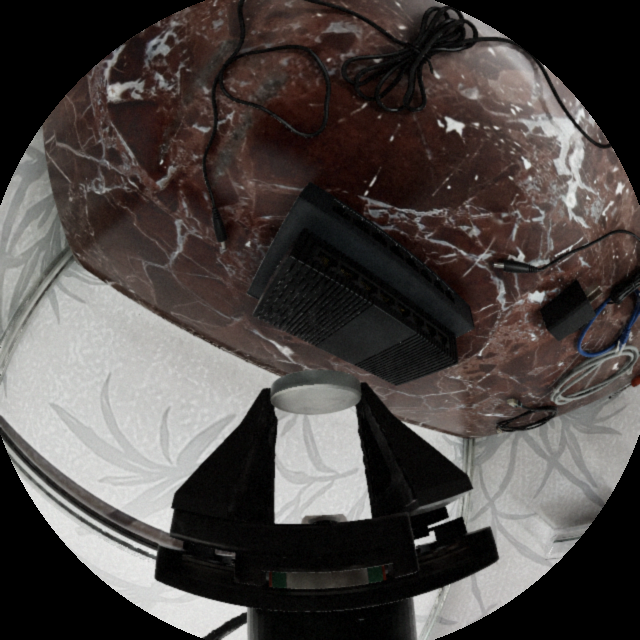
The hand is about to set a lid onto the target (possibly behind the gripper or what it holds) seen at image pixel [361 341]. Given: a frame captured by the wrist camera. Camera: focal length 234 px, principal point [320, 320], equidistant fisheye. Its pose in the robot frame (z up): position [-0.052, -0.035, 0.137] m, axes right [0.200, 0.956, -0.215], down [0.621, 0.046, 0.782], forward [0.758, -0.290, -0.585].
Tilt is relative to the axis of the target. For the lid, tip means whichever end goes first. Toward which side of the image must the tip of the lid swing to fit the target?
Right

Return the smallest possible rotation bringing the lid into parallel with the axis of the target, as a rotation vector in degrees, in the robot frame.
[16, -2, 0]

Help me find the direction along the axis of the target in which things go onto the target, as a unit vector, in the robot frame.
[0.00, 0.00, -1.00]

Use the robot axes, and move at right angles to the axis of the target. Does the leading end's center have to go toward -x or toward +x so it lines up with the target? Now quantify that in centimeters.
1.61 cm +x

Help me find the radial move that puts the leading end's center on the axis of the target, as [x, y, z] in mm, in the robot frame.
[16.1, 18.4, 0.0]

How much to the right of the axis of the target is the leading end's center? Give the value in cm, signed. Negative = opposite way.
-2.14

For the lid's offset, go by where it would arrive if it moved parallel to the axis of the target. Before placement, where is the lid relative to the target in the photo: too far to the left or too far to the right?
It's too far to the left.

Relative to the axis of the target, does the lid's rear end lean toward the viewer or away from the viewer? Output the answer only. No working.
toward

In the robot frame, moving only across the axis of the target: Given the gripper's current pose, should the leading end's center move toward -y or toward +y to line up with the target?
+y

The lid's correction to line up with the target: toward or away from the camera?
Away

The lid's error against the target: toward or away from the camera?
Toward

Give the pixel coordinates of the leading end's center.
[315, 388]

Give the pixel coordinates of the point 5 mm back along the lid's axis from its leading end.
[316, 397]

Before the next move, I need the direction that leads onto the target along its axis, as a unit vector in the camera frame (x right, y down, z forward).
[0.21, -0.78, 0.58]

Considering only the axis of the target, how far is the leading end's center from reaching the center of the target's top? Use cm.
4.29 cm

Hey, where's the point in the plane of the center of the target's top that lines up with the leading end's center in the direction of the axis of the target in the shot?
[330, 325]

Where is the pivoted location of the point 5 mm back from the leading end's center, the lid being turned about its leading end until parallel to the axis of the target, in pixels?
[313, 397]
